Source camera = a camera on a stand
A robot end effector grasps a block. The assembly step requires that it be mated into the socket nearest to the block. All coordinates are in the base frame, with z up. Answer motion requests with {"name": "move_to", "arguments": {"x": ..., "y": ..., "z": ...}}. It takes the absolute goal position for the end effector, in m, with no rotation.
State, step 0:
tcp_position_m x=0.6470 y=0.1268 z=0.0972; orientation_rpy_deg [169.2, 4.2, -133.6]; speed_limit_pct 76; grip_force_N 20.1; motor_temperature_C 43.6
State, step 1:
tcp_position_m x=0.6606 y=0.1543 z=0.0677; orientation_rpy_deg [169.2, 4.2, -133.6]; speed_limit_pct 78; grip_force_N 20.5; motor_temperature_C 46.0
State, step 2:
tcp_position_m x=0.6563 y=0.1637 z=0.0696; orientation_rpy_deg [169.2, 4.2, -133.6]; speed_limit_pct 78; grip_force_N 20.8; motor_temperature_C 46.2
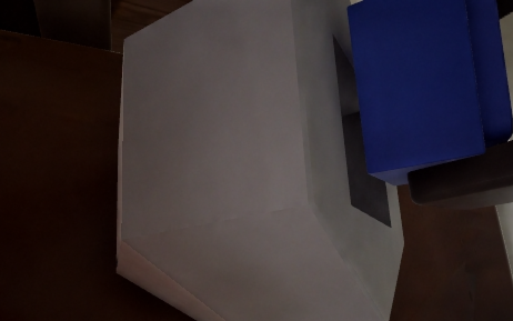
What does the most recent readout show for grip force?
20.8 N

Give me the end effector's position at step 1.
x=0.6606 y=0.1543 z=0.0677
